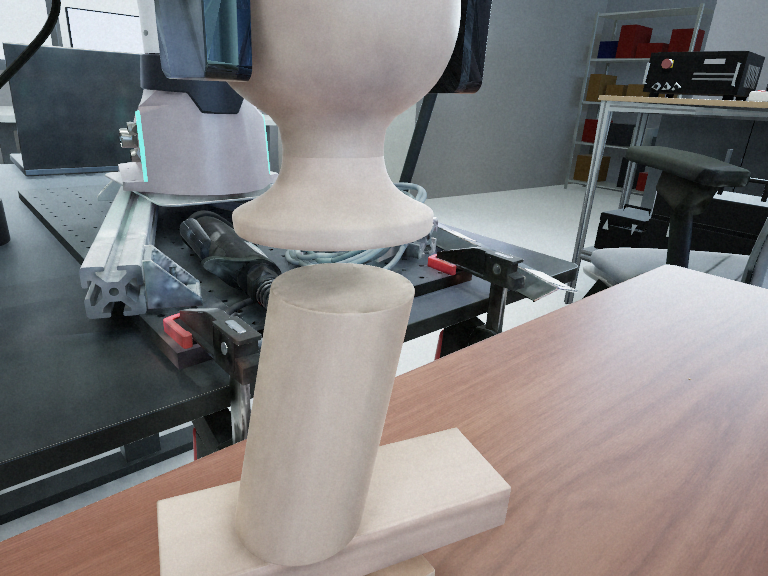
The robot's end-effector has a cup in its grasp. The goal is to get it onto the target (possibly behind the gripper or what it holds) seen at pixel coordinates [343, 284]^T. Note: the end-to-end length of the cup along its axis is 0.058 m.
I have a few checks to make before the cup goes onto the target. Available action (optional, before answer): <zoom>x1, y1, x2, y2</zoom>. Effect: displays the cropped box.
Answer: <zoom>90, 0, 520, 430</zoom>
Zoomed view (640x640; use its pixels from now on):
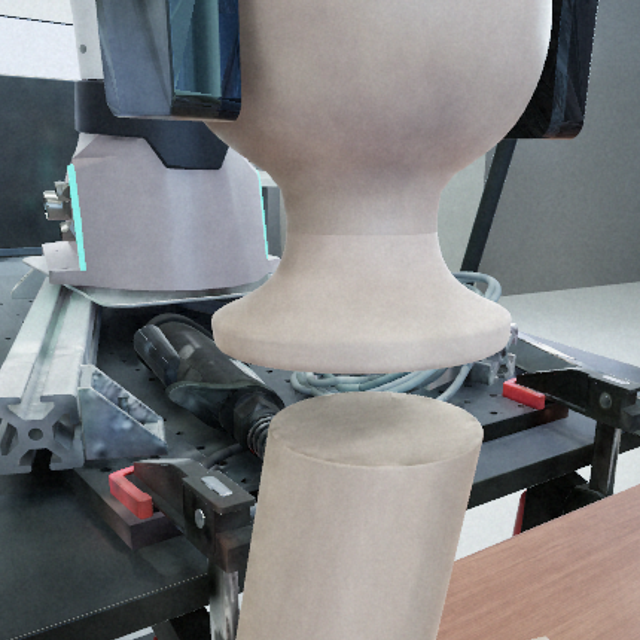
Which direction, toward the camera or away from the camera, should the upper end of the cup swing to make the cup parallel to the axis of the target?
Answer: toward
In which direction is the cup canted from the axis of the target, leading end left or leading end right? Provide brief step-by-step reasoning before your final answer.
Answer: Leading end at [364, 341]
30 mm back along its center line: [360, 114]
If it were straight, that would be at [369, 114]
The difference has a component of 9.7 px left
At about 7.77 px/mm, that's 9.7 / 7.77 = 1.2 mm
Its upper end leans asin(1.2 / 30) = 2° that way, so its leading end points right
So: right
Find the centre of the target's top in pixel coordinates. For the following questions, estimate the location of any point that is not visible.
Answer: [376, 423]
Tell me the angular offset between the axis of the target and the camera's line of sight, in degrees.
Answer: 69°
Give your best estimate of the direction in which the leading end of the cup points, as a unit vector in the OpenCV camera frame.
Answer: [-0.01, 0.95, 0.31]
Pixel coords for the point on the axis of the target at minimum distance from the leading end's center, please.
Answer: [379, 343]
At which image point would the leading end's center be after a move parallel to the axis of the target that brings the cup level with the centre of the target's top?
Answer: [362, 421]
